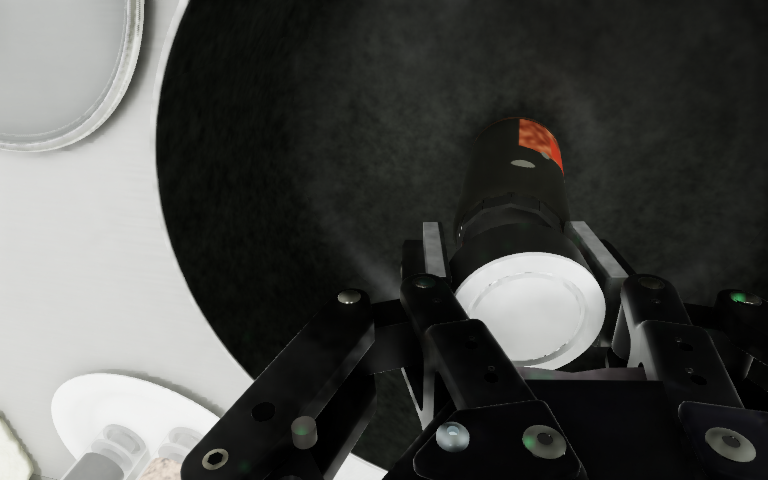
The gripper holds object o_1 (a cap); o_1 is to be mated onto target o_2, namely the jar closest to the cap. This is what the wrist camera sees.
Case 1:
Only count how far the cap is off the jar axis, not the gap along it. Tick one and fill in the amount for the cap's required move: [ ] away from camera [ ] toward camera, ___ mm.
Away from camera, 3 mm

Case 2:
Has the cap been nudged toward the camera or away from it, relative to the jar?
Toward it

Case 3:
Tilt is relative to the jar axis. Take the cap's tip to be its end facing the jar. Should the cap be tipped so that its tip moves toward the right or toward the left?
Its tip should move toward the right.

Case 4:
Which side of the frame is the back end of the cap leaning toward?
Right

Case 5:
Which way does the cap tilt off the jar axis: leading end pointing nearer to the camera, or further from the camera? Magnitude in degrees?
0 deg

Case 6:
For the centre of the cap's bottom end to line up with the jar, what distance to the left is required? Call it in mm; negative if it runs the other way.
2

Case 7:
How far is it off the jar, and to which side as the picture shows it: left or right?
2 mm to the right

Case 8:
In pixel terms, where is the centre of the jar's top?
x=509, y=250

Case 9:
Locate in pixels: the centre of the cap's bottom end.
x=512, y=284

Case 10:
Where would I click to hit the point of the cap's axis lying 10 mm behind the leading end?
x=520, y=305

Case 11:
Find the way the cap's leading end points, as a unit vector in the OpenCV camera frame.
[0.03, -0.51, 0.86]

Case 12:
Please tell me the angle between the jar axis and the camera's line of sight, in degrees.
33

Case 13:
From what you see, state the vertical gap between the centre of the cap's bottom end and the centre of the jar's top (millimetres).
23

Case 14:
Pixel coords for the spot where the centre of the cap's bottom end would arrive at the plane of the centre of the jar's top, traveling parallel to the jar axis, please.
x=514, y=242

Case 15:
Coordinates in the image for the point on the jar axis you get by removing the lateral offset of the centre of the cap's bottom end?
x=507, y=292
